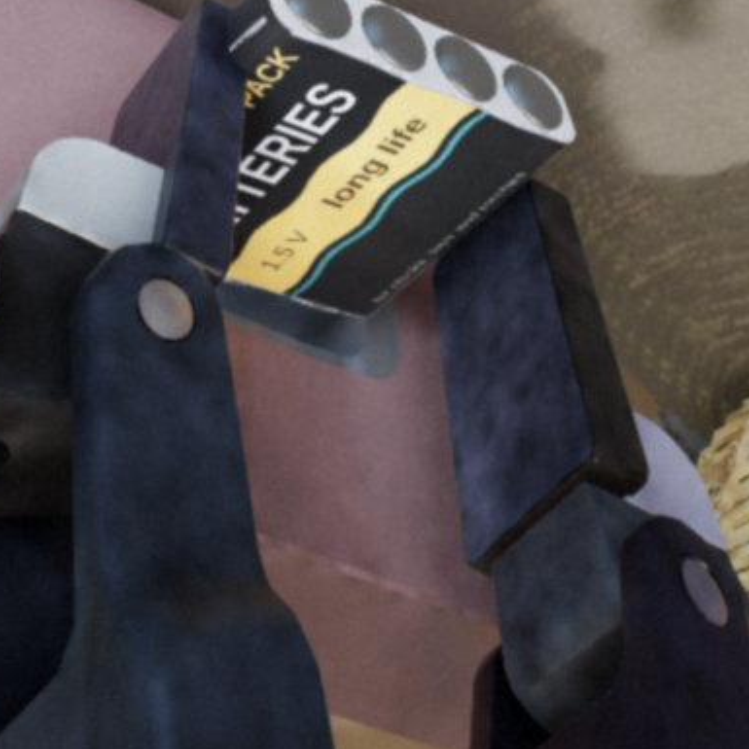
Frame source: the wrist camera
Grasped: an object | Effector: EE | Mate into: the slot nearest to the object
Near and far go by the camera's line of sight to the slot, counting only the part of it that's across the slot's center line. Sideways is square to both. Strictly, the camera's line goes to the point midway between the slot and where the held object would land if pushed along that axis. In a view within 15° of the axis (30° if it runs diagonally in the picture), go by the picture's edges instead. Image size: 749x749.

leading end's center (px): (237, 248)
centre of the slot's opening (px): (223, 263)
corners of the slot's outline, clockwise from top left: (80, 158), (365, 284), (366, 368), (56, 239)
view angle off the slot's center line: 42 deg
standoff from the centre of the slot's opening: 2 mm
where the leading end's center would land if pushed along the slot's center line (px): (230, 256)
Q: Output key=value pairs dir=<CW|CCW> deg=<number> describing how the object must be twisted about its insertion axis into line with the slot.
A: dir=CW deg=8
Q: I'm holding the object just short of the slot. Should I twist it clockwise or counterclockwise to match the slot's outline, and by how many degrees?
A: Clockwise, 8 degrees.
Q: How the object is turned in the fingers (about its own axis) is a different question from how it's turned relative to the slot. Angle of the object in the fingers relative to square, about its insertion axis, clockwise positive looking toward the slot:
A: -10°
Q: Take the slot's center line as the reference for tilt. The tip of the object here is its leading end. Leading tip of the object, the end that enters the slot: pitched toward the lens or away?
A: Toward the lens
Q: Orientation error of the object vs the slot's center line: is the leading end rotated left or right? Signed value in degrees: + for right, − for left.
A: -1
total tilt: 2 deg
